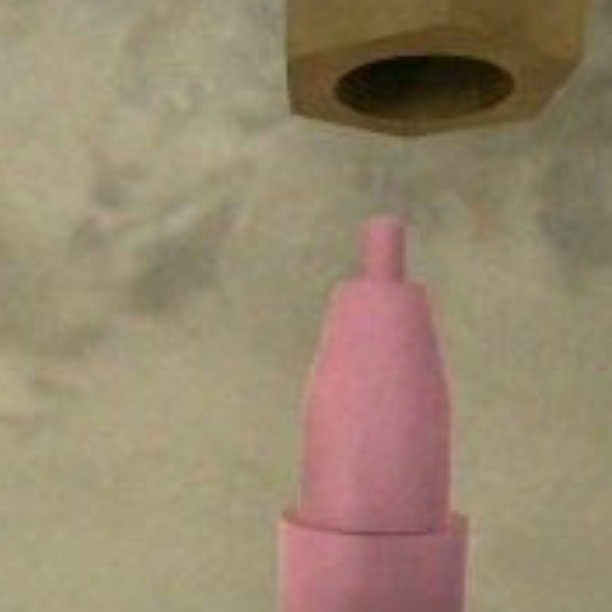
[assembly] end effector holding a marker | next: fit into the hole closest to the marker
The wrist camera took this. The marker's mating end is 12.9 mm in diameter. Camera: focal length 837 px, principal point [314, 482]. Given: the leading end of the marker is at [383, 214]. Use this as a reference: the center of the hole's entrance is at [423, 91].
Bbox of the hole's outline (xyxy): [333, 54, 515, 121]
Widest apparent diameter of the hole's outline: 182 px
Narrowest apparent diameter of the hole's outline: 66 px
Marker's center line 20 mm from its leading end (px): [377, 412]
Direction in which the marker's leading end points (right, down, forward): [0.02, -0.99, -0.15]
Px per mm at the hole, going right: 10.5
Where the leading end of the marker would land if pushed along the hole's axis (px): [386, 102]
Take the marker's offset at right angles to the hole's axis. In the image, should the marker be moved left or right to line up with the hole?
Right
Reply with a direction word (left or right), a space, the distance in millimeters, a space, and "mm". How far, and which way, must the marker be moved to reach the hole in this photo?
right 3.5 mm
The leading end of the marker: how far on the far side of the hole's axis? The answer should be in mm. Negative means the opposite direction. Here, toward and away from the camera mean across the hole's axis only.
+2.8
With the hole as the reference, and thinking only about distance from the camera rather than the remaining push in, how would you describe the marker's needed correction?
Closer to the camera
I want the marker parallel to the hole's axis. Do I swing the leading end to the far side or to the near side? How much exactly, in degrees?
3 deg to the far side
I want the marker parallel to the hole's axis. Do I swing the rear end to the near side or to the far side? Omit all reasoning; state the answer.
Near side
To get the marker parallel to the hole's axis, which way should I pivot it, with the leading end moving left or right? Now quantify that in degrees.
1 deg left
